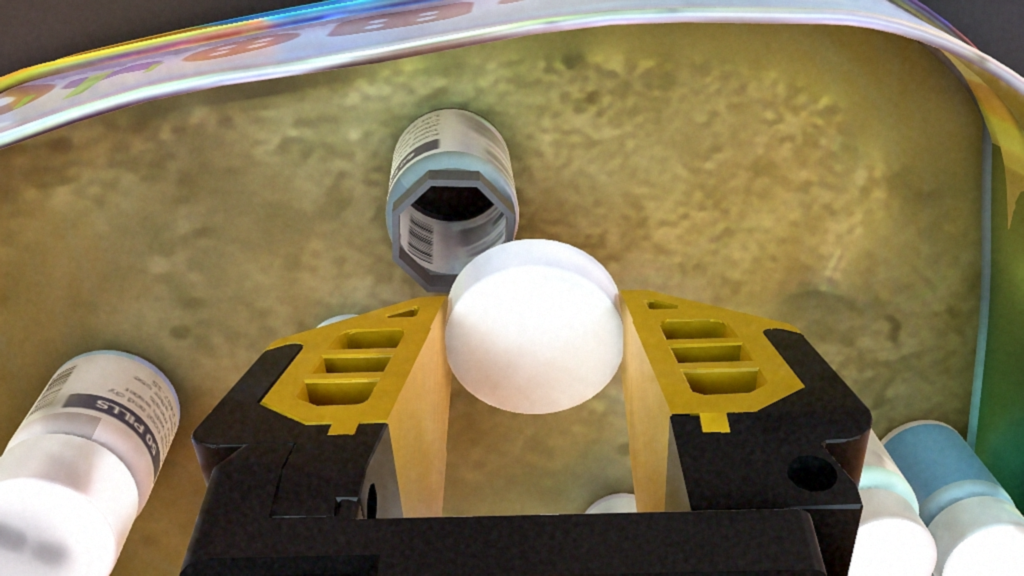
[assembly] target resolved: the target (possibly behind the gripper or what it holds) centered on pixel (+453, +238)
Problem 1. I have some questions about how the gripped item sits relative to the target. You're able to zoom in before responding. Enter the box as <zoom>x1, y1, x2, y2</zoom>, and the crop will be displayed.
<zoom>320, 50, 730, 460</zoom>
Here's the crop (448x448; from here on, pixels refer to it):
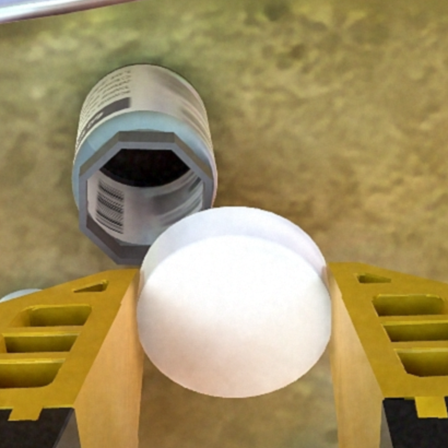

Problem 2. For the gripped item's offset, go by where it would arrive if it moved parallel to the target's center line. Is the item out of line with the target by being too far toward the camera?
No

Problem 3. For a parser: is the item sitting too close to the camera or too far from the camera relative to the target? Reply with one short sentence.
It is too far from the camera.

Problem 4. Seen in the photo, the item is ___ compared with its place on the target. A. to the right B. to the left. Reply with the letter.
A

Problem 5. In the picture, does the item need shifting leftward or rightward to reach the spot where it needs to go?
It needs shifting leftward.

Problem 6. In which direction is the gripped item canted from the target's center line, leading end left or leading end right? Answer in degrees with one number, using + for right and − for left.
5

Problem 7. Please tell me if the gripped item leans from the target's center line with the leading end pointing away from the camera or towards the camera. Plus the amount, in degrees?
Towards, 8°
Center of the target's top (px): (145, 205)
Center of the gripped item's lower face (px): (233, 286)
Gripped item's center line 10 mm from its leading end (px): (234, 321)
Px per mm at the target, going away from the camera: 4.8
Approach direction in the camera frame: [-0.06, -0.42, 0.91]
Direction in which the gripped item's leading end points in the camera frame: [0.01, -0.55, 0.84]
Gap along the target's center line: 30.0 mm
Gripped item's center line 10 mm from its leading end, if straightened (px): (238, 313)
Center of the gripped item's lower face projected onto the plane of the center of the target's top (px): (222, 220)
